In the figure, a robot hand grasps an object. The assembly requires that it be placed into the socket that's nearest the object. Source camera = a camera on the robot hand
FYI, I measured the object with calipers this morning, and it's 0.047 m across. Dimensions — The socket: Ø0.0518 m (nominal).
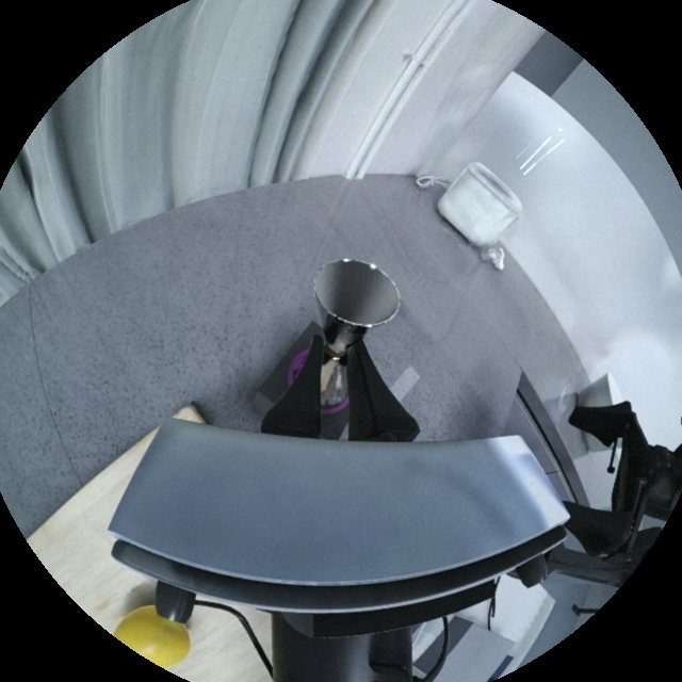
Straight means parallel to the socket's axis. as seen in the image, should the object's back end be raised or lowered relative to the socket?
it should be lowered.

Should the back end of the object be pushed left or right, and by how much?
Right, 11°

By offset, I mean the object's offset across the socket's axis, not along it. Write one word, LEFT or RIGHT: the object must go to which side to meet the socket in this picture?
RIGHT

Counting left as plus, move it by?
-2.2 mm

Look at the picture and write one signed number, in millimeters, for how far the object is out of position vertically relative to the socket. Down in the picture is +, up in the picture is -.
+5.4 mm

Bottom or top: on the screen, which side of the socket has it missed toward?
bottom

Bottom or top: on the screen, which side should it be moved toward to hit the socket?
top
